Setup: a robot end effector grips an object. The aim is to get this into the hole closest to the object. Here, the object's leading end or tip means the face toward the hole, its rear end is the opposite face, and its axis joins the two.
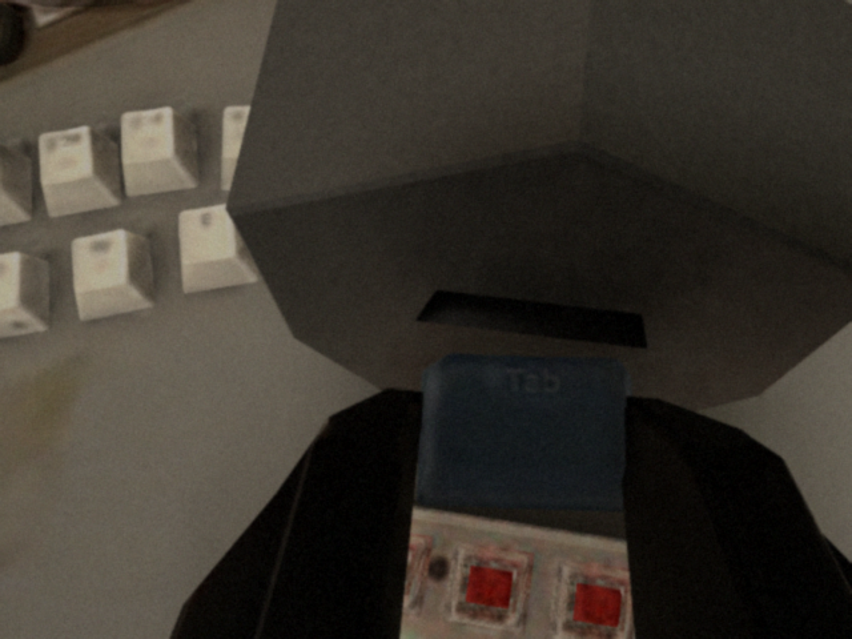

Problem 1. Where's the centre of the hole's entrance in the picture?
[533, 319]
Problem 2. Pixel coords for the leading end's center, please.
[529, 360]
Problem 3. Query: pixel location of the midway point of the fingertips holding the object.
[529, 410]
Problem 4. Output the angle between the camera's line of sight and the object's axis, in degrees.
72 degrees
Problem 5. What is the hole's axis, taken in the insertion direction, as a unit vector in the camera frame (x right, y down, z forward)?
[0.14, -0.93, 0.34]
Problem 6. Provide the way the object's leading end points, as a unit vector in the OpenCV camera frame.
[0.04, -0.93, 0.36]
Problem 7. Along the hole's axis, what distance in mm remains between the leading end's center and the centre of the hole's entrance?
3.2 mm
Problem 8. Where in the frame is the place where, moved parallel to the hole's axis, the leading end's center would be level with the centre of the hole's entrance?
[531, 337]
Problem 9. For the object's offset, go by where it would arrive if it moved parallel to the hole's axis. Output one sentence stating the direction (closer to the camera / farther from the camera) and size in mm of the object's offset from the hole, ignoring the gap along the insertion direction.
The object is 6.5 mm farther from the camera.
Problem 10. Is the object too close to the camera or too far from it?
Too far
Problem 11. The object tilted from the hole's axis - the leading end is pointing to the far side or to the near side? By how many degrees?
0 degrees
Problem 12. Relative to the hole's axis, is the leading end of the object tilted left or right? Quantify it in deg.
Left, 6 degrees
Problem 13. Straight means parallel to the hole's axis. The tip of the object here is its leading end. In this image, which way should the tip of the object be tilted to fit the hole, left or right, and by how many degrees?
Right, 6 degrees
